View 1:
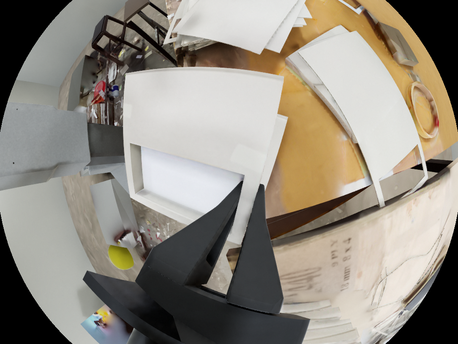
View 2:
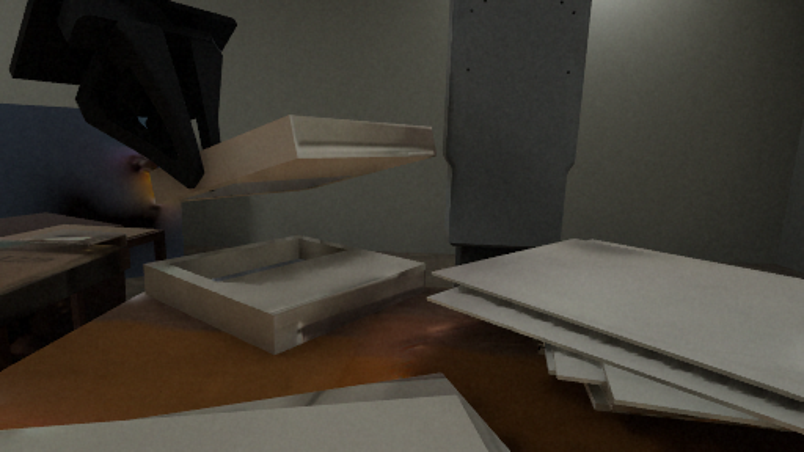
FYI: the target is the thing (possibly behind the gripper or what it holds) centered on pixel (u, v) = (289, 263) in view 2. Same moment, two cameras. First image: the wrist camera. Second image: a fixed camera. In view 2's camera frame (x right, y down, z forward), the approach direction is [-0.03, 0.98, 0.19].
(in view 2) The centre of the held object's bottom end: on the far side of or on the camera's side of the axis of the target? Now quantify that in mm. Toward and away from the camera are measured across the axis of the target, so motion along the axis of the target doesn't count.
Far side, 3.3 mm

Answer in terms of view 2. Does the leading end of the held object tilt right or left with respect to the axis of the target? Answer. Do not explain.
Right

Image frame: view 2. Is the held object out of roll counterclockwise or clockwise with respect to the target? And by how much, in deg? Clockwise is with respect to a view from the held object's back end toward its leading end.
Counterclockwise, 3°

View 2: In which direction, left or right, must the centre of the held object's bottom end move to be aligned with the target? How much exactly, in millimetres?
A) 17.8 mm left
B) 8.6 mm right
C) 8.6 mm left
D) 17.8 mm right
C

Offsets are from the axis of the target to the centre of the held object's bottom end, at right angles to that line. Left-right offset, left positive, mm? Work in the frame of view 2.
-8.6 mm

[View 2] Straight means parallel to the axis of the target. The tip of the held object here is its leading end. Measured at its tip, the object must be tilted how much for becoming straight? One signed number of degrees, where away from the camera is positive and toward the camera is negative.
+12°

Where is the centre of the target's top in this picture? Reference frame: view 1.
(217, 155)

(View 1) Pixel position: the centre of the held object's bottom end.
(188, 149)

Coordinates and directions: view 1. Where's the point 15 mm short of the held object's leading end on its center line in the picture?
(177, 154)

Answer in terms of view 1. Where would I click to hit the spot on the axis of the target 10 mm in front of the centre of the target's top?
(214, 155)

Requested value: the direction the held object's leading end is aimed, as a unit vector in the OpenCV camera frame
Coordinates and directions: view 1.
[0.30, -0.36, 0.88]

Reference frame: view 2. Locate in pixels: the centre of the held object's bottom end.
(303, 178)

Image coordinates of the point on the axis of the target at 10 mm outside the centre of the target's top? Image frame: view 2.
(289, 247)

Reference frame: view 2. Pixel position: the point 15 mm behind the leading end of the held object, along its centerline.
(299, 154)

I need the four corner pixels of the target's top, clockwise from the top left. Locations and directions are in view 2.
(142, 263), (299, 234), (426, 263), (273, 315)

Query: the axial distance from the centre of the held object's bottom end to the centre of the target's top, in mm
51.5 mm

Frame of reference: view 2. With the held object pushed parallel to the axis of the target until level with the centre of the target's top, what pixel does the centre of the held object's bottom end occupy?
(304, 261)

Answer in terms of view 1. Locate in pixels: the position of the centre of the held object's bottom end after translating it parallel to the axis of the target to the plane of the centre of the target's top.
(211, 150)

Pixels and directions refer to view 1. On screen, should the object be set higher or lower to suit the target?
lower

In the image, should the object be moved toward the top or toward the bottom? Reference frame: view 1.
Bottom
